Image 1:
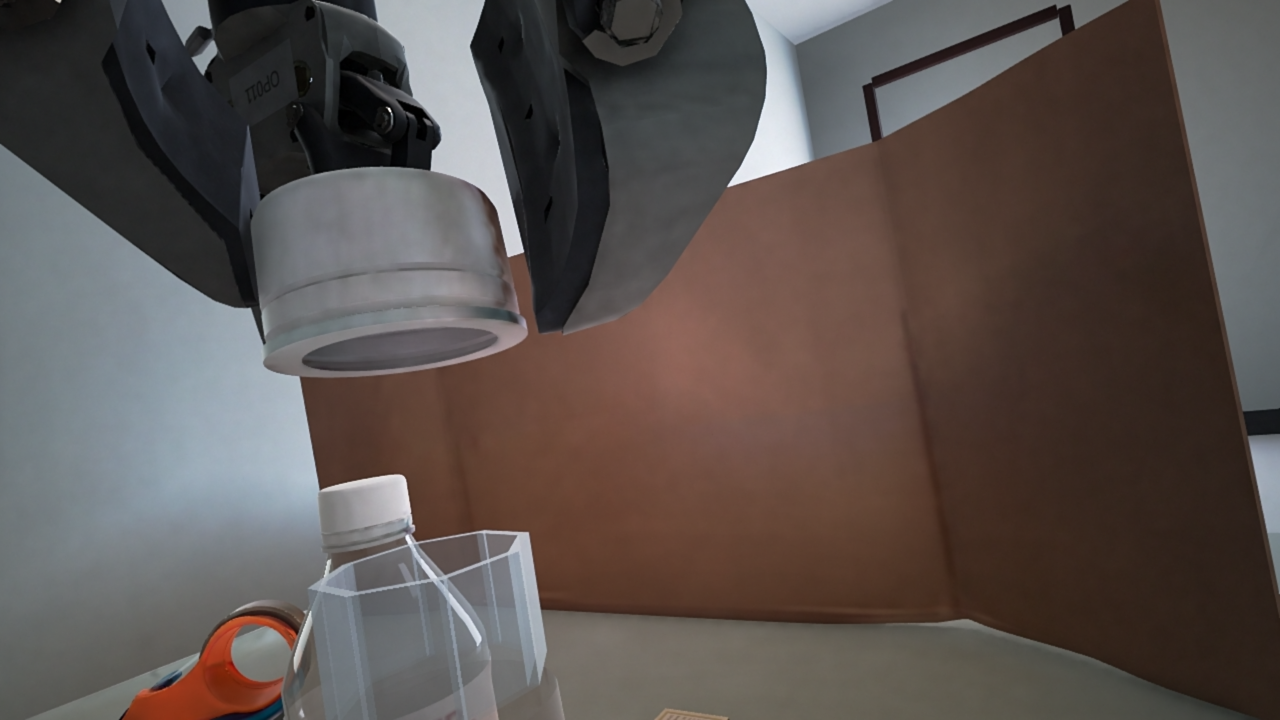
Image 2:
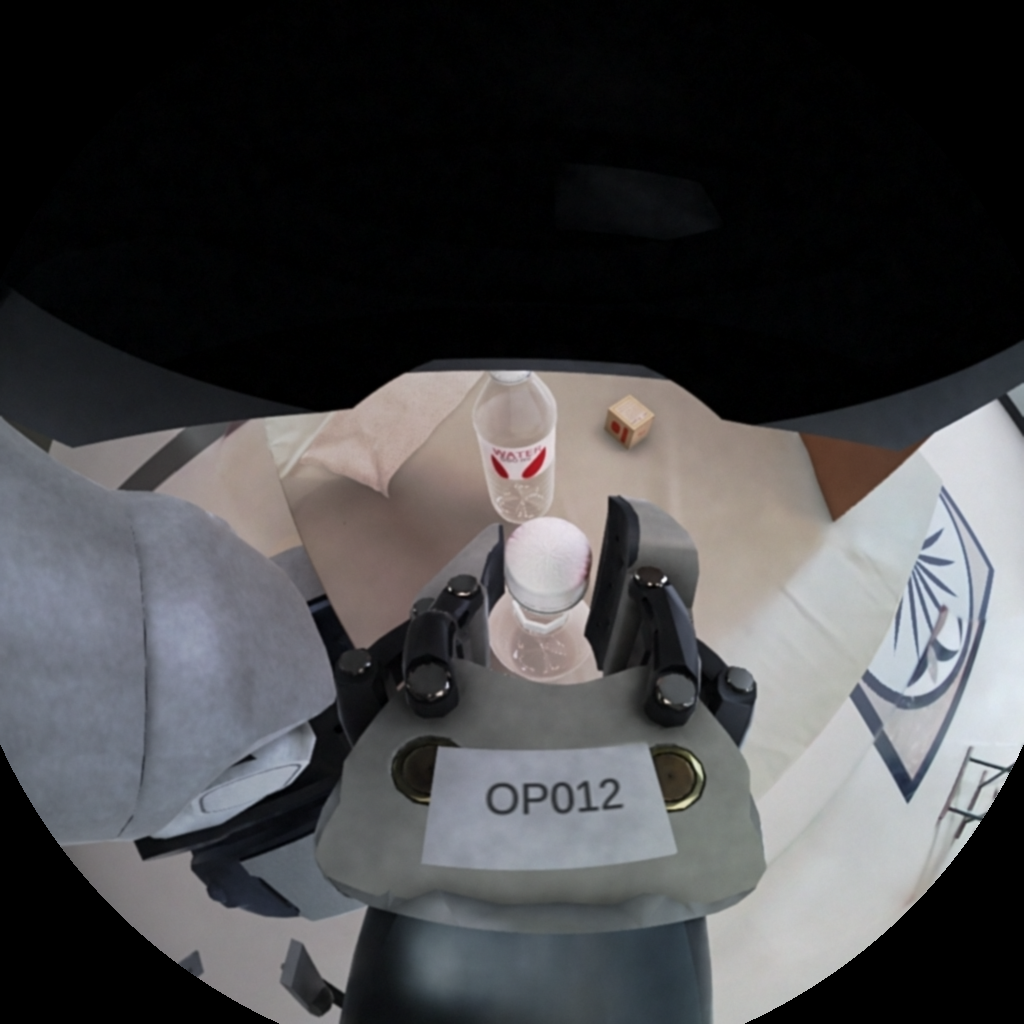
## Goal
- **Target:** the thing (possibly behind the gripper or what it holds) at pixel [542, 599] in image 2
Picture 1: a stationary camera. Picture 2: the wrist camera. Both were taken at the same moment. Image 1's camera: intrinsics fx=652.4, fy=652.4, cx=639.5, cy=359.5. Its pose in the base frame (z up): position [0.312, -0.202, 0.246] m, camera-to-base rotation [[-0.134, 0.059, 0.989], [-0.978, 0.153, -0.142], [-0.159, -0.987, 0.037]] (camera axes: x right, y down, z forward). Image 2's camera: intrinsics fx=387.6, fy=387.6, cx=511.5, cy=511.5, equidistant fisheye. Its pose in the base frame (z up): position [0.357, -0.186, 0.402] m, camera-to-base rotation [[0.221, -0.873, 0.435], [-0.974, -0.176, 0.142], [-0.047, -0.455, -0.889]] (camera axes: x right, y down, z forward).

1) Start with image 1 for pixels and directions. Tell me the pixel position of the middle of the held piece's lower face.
(404, 351)

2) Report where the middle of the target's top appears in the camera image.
(426, 558)

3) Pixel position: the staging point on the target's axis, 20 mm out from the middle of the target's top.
(403, 405)

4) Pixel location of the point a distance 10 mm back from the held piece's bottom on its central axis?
(394, 280)

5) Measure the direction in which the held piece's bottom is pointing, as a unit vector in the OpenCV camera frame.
[0.19, 0.97, -0.13]

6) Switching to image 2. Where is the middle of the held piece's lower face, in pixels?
(547, 575)

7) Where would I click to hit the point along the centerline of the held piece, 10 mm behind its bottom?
(548, 564)

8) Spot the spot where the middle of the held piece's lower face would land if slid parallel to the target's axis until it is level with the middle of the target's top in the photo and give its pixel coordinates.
(545, 593)

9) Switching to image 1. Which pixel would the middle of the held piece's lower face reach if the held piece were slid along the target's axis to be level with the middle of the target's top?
(434, 551)

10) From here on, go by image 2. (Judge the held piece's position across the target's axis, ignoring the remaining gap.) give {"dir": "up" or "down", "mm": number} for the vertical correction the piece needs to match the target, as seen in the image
{"dir": "down", "mm": 2.8}

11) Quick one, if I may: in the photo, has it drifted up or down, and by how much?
Up, 2.8 mm

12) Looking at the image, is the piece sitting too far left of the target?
No

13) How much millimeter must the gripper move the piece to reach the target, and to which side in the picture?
1.1 mm to the left

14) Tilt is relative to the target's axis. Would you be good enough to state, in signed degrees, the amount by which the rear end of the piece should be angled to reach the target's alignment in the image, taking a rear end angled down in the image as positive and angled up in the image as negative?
+6°

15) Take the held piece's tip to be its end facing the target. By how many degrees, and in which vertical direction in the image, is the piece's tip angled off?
6° down

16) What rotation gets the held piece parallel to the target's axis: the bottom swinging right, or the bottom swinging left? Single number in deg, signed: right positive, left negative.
0
